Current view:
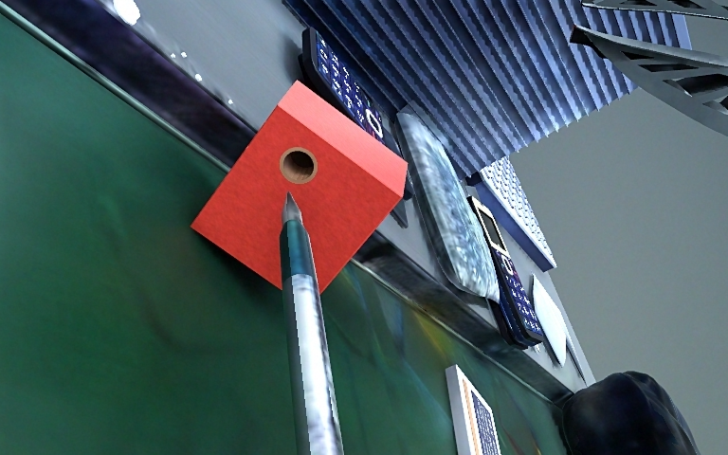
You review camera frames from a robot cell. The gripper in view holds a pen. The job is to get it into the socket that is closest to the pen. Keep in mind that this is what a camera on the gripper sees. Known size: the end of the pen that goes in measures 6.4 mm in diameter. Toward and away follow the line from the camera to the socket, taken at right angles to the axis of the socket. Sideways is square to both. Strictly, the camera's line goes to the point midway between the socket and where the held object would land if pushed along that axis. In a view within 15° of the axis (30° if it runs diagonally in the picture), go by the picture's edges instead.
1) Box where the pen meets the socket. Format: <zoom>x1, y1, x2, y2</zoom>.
<zoom>230, 120, 360, 250</zoom>
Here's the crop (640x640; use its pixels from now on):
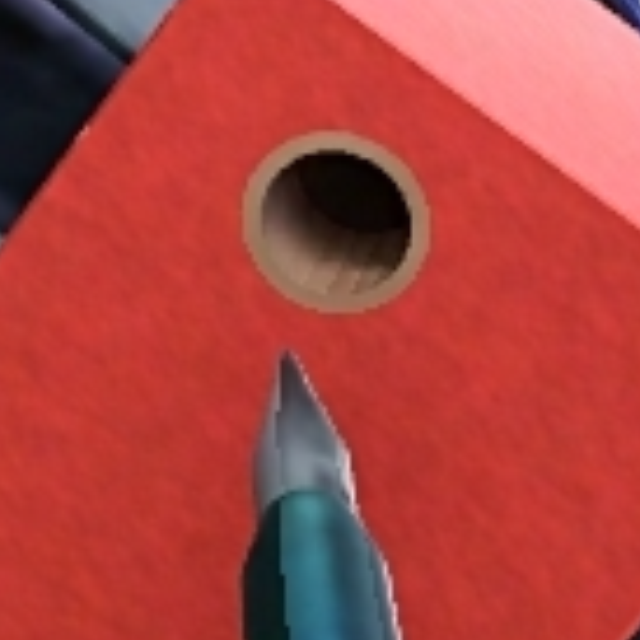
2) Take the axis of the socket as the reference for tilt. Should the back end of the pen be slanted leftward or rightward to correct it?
It should be slanted leftward.
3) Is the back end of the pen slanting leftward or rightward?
It slants rightward.
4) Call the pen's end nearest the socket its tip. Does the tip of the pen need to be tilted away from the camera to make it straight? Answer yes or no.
yes
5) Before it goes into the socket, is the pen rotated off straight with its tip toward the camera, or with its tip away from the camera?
It's rotated with its tip toward the camera.
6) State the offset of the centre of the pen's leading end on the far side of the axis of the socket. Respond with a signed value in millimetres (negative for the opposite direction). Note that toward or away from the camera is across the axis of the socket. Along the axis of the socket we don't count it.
6.4
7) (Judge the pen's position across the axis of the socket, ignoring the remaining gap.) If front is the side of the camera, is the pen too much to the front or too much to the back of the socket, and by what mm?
Too much to the back, 6.4 mm.
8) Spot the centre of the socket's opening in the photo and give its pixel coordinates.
(335, 223)
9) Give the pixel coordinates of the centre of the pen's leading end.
(286, 354)
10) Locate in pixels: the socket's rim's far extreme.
(302, 286)
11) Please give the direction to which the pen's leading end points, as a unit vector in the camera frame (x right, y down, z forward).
[-0.14, -0.56, 0.82]
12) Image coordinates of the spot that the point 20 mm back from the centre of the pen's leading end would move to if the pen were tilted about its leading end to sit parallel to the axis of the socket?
(229, 461)
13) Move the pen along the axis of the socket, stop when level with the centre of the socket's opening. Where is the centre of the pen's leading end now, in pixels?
(313, 303)
